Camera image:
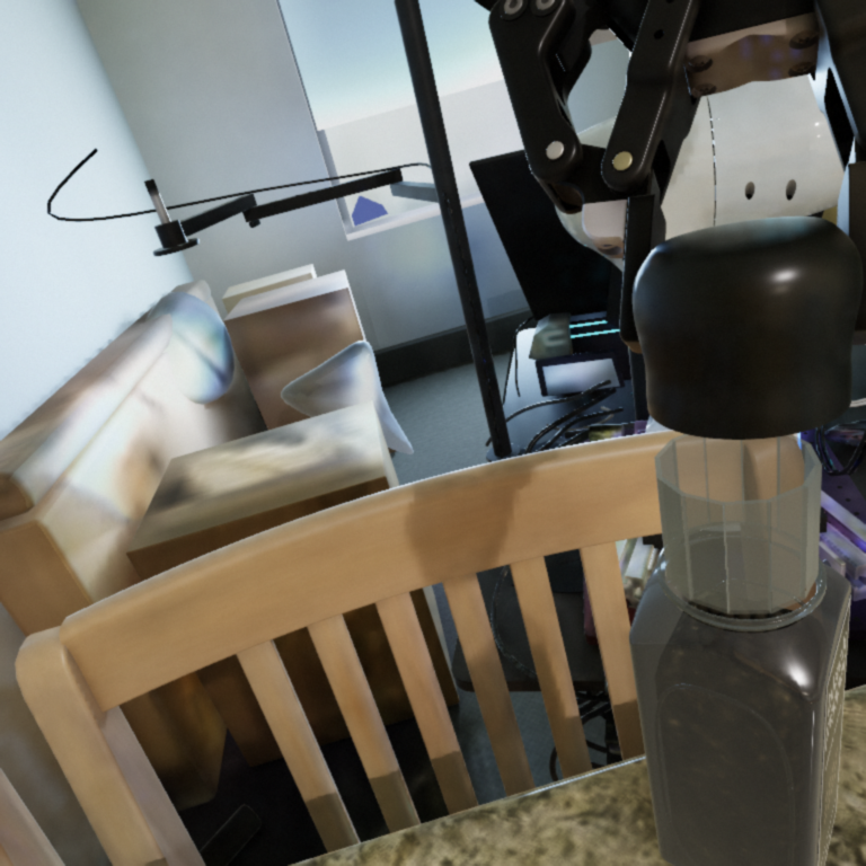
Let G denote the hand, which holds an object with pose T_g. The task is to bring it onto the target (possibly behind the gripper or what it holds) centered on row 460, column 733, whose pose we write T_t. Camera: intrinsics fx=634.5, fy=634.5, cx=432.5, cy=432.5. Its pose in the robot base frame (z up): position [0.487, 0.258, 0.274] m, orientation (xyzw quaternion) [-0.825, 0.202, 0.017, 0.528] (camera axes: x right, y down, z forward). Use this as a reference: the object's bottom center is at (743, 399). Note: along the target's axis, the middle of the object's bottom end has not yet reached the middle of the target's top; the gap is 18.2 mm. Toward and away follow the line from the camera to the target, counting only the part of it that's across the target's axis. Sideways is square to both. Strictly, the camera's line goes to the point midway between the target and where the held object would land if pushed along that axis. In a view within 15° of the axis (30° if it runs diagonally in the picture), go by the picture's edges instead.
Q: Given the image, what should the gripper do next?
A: Swing the object's tail end 4° towards the camera, pivoting on its bottom. Shift the object 2.8 mm left. Then guide it straight on.

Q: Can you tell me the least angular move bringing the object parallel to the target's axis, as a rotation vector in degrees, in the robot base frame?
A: [4, -3, 0]

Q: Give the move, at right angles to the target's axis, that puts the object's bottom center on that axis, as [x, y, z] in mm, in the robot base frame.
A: [-2.5, 1.5, 0.0]

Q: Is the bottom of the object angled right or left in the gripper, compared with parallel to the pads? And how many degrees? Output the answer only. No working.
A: right, 2°

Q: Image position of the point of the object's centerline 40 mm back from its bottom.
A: (737, 240)

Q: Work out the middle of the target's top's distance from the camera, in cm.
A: 18.9 cm

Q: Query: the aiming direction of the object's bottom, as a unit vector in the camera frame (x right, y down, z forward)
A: [0.22, 0.90, 0.38]

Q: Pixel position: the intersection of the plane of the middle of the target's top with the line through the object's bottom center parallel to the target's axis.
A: (744, 459)
